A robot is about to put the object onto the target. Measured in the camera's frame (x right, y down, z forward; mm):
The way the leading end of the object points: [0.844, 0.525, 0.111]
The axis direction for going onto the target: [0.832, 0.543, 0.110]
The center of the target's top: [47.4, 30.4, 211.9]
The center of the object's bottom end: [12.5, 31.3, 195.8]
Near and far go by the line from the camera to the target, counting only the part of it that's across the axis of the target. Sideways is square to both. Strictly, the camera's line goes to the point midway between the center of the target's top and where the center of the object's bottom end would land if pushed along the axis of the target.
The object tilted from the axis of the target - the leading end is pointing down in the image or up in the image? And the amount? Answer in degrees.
up, 1°

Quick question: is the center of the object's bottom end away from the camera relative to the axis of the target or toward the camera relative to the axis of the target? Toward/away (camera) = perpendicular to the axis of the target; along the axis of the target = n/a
toward

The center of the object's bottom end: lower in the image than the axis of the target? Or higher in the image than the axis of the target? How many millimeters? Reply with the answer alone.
lower, 20.4 mm
